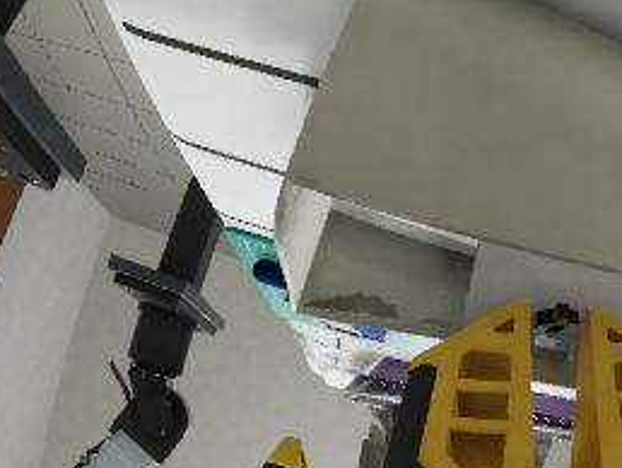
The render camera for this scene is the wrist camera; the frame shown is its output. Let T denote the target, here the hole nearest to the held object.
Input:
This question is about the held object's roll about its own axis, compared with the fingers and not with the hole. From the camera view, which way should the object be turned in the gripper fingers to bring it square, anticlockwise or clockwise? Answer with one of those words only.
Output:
clockwise

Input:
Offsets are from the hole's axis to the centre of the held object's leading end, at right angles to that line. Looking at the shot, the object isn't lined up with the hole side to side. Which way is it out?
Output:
Left

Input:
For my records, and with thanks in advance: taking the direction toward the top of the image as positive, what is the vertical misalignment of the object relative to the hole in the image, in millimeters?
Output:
+3.2 mm

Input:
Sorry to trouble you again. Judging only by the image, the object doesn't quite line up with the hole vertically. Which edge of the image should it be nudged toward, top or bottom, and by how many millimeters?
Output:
Bottom, 3.2 mm

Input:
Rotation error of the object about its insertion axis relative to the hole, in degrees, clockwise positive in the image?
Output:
-13

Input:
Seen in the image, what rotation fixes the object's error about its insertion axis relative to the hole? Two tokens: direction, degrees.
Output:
clockwise 13

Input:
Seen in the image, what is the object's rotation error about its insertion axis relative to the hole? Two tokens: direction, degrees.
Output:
anticlockwise 13
